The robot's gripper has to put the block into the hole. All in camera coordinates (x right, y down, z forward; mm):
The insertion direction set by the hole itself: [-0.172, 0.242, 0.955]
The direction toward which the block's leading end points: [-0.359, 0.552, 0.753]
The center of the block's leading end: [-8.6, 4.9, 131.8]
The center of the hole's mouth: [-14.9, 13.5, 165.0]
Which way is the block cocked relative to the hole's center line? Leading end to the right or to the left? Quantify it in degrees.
left, 11.8 degrees

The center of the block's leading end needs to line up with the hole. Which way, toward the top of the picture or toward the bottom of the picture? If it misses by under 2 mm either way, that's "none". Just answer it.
none

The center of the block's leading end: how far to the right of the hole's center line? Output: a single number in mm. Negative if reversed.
0

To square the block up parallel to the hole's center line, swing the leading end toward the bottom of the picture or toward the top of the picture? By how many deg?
up, 20.5 degrees
